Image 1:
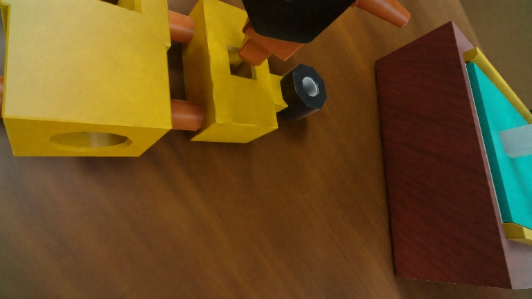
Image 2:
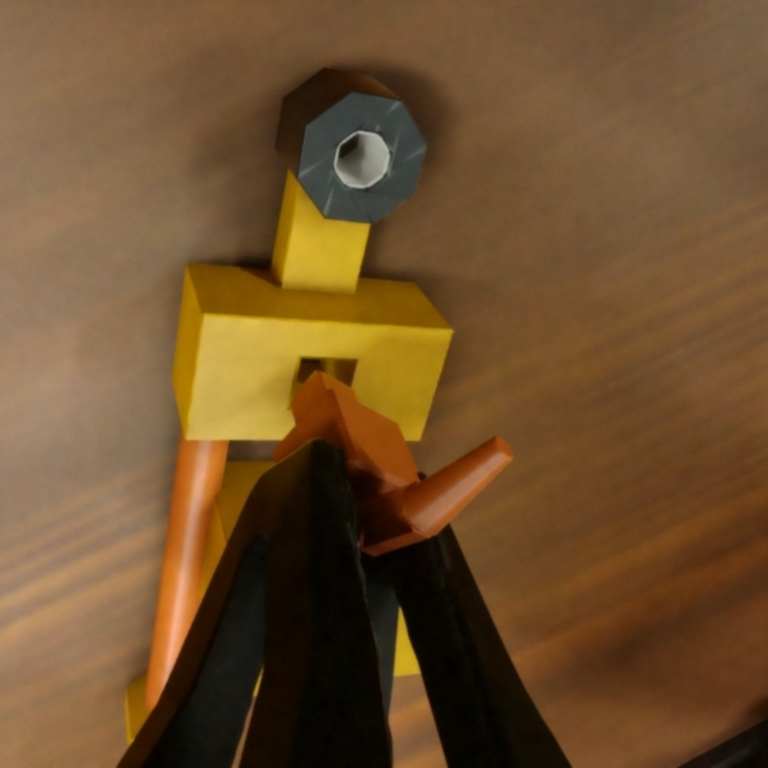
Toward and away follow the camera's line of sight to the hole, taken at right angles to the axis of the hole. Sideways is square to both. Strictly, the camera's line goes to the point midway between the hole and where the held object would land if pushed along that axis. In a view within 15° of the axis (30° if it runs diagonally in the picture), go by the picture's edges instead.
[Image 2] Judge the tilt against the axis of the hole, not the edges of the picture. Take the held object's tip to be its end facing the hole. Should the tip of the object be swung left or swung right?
It should be swung left.

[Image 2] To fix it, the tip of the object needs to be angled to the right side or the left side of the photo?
It needs to be angled to the left side.

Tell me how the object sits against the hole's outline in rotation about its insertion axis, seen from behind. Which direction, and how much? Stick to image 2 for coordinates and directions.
Clockwise, 26 degrees

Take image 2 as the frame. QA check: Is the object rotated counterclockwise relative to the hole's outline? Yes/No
No

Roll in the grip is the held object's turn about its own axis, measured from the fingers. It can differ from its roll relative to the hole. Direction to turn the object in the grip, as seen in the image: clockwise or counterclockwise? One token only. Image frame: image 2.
counterclockwise

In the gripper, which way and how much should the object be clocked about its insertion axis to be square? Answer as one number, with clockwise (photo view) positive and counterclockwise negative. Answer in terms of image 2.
-6°

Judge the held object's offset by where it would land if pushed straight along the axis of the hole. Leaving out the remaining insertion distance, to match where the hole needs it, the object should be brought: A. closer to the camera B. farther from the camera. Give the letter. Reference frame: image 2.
B

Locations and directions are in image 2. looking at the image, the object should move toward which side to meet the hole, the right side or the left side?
the right side

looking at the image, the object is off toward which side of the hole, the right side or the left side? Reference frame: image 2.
the left side

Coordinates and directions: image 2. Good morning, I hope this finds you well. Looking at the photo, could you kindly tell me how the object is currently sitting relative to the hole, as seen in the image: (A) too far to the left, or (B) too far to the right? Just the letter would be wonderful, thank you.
A

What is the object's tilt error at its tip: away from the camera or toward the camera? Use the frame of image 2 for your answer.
The tip is off by 3° toward the camera.

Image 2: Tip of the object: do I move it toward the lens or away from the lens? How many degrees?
Away from the lens, 3°

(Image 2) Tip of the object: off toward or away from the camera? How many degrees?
Toward, 3°
